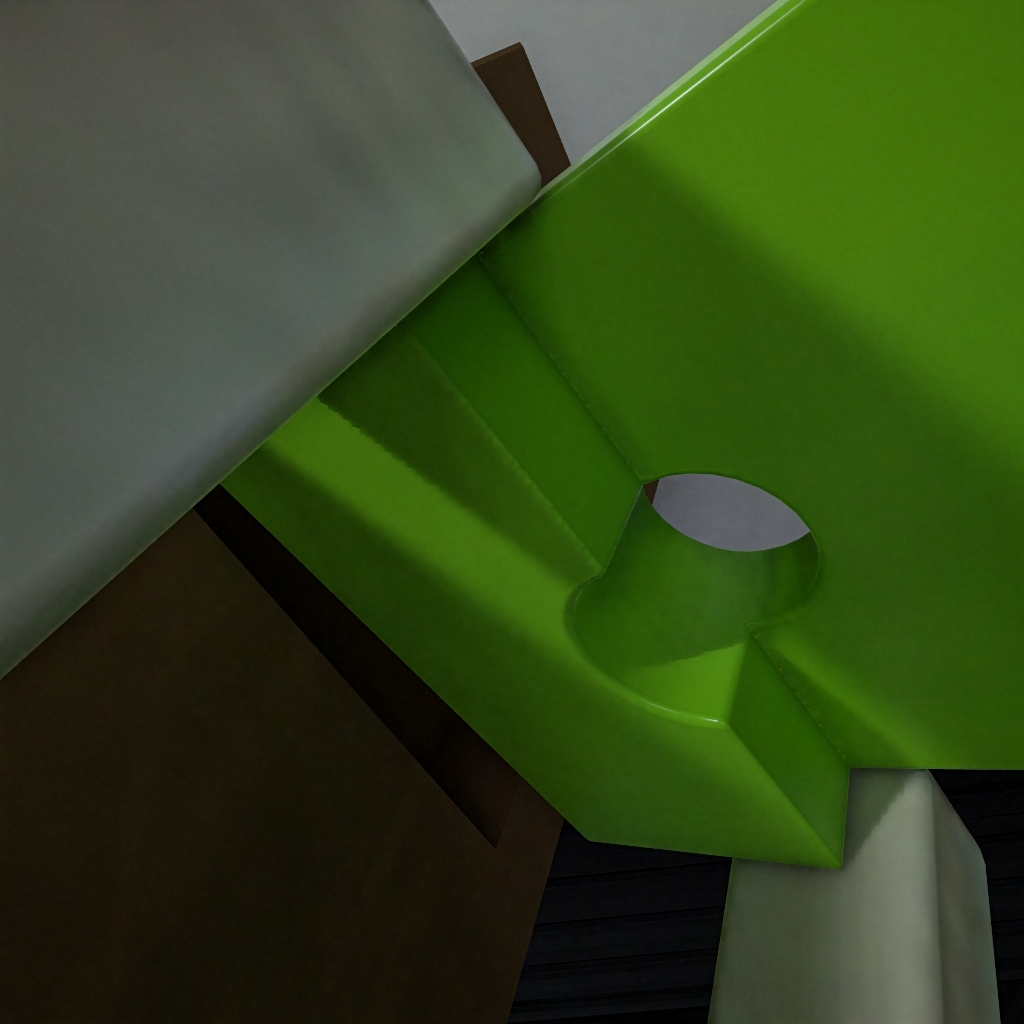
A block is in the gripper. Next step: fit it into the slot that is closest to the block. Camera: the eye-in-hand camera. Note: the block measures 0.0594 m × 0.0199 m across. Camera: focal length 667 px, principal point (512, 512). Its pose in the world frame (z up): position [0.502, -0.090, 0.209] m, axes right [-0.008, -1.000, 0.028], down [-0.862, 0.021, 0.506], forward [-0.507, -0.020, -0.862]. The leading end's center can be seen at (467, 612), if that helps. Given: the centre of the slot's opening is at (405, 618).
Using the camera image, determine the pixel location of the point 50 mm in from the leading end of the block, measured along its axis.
(999, 492)
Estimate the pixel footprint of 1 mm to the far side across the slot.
5.9
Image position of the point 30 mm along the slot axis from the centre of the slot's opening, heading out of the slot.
(651, 592)
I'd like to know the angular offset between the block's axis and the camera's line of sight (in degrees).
41 degrees
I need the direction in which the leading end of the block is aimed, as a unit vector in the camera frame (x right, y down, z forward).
[-0.69, 0.25, 0.68]
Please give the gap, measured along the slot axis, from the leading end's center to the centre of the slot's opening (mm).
8 mm
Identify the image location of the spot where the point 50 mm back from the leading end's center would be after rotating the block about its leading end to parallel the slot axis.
(1021, 553)
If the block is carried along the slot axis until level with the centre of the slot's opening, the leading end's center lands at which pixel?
(416, 617)
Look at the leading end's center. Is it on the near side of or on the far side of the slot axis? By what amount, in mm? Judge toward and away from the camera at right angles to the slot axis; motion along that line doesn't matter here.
far side, 2 mm
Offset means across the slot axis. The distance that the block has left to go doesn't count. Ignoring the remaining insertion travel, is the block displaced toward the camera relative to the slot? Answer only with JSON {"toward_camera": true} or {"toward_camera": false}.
{"toward_camera": false}
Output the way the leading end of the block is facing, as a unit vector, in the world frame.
[-0.55, 0.68, -0.48]
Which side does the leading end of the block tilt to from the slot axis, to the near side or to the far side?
far side
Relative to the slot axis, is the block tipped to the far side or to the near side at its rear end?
near side
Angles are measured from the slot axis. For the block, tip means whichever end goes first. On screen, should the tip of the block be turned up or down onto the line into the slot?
up
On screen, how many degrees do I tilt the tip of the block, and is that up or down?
4°, up
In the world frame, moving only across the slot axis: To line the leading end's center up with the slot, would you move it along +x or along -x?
+x
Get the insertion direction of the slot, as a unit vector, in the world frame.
[-0.40, 0.83, -0.40]
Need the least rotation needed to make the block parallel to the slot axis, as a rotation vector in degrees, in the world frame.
[7, -1, -10]
